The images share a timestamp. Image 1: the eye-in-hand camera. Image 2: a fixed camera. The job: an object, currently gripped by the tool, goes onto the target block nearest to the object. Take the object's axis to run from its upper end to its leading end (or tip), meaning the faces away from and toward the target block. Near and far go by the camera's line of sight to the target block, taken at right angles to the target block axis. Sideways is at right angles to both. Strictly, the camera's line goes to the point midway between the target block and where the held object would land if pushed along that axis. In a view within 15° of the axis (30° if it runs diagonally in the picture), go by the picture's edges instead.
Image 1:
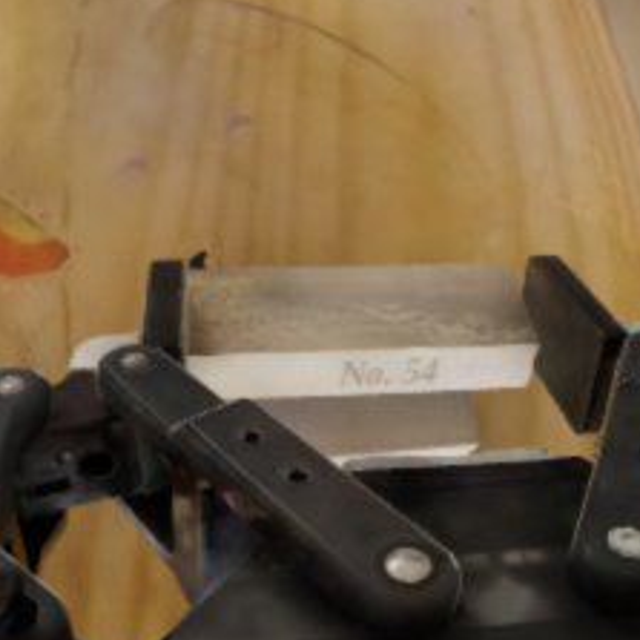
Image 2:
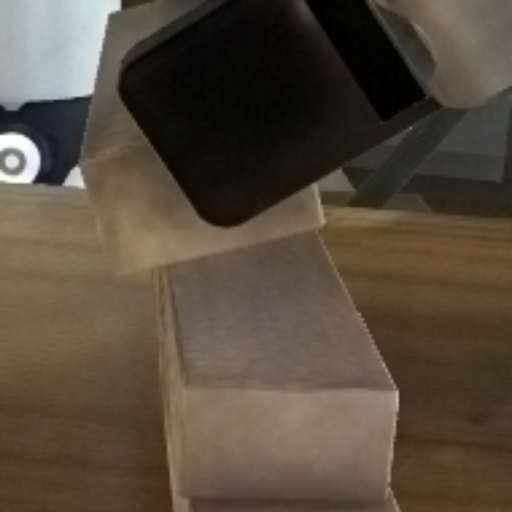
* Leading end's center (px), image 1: (352, 351)
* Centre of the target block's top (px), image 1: (325, 408)
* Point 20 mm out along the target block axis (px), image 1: (343, 376)
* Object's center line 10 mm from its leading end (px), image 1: (358, 320)
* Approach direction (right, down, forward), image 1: [-0.09, 0.46, 0.88]
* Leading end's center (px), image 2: (209, 149)
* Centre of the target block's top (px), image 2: (254, 274)
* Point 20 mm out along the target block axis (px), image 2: (264, 135)
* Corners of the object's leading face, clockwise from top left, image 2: (130, 96), (277, 59), (327, 229), (112, 280)
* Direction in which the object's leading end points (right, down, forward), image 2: [0.26, 0.90, 0.36]
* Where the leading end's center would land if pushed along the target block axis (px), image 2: (202, 264)
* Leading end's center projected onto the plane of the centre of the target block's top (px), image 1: (336, 379)
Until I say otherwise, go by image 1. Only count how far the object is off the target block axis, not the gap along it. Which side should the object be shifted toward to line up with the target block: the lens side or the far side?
the lens side
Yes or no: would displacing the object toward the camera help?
Yes
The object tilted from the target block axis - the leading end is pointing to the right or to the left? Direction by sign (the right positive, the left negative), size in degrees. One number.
12.1
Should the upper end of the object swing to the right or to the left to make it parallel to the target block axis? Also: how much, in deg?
Right, 12.1 degrees
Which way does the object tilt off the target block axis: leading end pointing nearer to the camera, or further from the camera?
Nearer
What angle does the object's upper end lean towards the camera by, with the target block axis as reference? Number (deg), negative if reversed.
-12.9
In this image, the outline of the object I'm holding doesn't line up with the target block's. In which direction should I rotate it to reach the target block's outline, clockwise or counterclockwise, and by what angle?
Counterclockwise, 3.5°.
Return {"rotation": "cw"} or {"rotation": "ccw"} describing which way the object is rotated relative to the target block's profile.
{"rotation": "cw"}
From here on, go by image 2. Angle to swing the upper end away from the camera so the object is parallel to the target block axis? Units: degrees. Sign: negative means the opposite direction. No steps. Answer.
4.6
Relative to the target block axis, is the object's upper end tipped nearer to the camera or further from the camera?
Nearer
